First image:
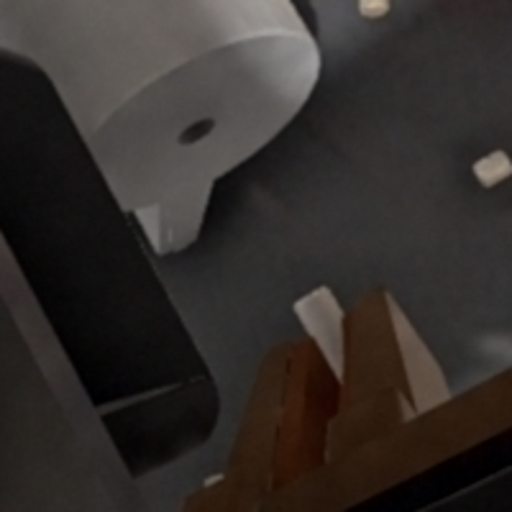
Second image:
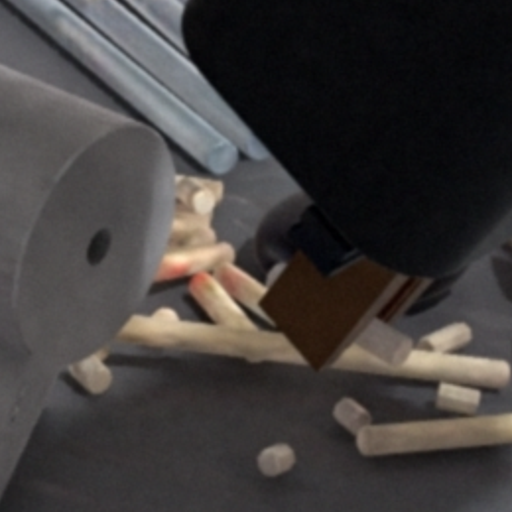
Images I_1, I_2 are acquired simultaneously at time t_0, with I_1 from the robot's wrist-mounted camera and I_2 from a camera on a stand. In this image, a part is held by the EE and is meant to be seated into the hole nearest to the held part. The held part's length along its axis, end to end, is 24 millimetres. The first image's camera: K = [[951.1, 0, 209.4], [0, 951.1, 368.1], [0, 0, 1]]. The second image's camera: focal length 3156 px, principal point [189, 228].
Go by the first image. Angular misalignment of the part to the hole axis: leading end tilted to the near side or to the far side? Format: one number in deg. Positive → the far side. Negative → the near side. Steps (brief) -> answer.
If it were straight, the part would be seen about 78° from end-on
It's seen about 86° from end-on
Its back end leans 86 - 78 = 8° to the far side, so its leading end points to the near side
Final answer: -8
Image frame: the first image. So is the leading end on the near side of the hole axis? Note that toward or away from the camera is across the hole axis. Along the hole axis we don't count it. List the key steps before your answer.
The first image: leading end at [309, 296], hole at [196, 132]
The second image: leading end at [274, 276], hole at [99, 247]
Let g be the gap along the axis, d the offset away from the first image's camera, and s the offset to the right in the first image
s ≈ 2.2 mm
In the first image it looks 24.3 mm out along the axis: 0.92 g + 0.4 d = 24.3
In the second image it looks -6.5 mm across the axis (down is positive): 0.95 d - 0.33 s = -6.5
Solving: g = 29.1 mm, d = -6.1 mm
Final answer: Yes
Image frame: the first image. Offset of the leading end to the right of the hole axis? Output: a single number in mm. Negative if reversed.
2.2
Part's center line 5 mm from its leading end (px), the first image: [330, 330]
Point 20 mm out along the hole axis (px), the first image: [266, 254]
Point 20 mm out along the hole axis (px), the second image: [206, 294]
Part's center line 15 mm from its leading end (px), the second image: [356, 325]
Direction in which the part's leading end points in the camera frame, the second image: [-0.77, -0.46, 0.45]
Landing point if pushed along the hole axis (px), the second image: [116, 207]
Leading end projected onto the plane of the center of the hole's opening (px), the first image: [201, 107]
